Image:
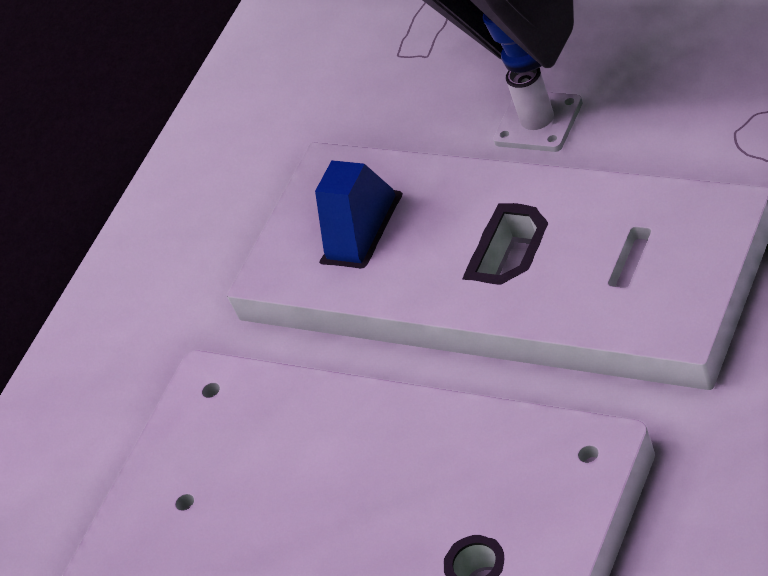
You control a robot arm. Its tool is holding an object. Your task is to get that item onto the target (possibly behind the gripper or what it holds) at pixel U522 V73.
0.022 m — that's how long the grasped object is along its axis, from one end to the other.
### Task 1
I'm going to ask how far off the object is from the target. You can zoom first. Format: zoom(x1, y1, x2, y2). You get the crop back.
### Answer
zoom(480, 0, 590, 110)
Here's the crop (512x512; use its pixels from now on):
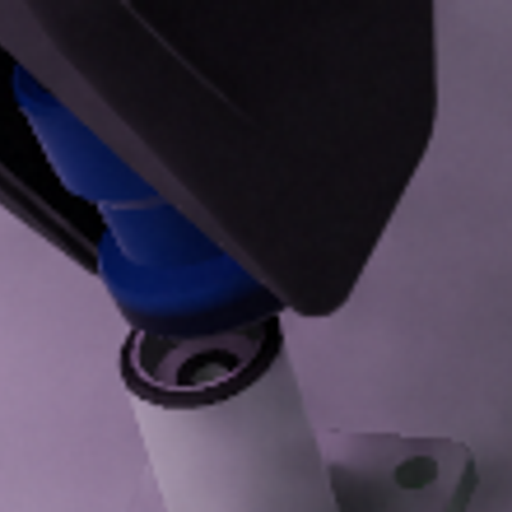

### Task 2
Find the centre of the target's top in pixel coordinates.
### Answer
[198, 341]

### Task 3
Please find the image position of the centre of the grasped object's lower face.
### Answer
[244, 256]

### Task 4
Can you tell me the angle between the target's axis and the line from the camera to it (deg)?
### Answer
48.8 degrees

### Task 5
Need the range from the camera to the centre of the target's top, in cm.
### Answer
47.6 cm

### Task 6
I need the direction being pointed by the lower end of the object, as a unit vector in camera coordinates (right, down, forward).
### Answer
[0.44, 0.70, 0.57]

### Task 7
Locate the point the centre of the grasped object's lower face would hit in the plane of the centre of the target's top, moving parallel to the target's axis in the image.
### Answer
[256, 292]

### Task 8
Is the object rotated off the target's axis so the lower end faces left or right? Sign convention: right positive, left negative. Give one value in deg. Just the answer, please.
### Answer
+8.6

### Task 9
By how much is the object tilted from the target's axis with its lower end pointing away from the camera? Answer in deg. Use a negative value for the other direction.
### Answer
-9.5

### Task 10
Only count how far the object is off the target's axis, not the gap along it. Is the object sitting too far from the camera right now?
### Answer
Yes

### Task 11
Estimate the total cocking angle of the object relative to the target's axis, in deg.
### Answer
12.8 degrees
